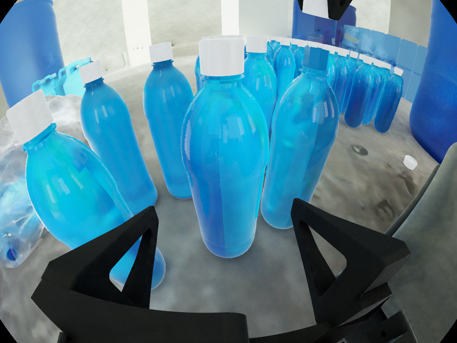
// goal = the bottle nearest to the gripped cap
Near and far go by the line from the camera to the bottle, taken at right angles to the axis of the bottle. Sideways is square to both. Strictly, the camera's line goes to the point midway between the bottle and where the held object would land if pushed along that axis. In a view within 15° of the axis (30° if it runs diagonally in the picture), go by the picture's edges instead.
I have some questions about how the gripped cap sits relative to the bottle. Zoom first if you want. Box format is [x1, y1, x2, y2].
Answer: [270, 0, 370, 100]
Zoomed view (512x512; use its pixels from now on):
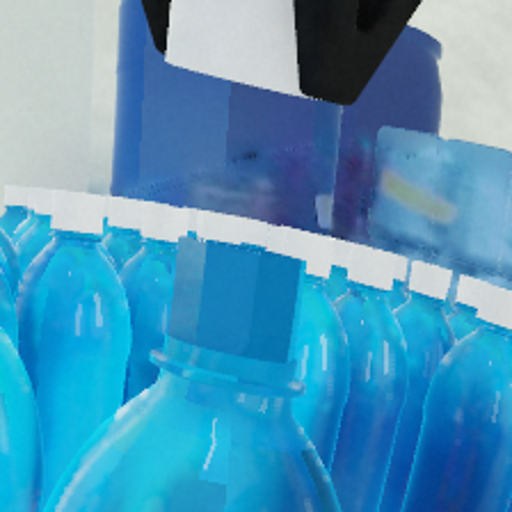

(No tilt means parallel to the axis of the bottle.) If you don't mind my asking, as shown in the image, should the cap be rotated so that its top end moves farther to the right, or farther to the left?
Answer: Its top end should move 4.0° farther to the left.

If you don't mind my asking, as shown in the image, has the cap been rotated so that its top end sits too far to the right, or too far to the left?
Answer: Its top end sits 4.0° too far to the right.

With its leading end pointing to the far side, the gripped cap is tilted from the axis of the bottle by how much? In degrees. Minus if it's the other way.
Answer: 12.4

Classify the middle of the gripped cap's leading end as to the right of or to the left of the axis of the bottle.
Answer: Left

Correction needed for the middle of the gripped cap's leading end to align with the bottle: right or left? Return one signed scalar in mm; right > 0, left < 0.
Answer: 1.9
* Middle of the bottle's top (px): (244, 247)
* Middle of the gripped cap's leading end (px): (248, 78)
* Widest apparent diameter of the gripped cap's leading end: 170 px
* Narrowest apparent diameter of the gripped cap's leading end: 12 px
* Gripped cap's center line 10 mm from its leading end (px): (254, 29)
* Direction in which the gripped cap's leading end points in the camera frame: [0.04, 0.58, 0.82]
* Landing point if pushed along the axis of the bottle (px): (234, 245)
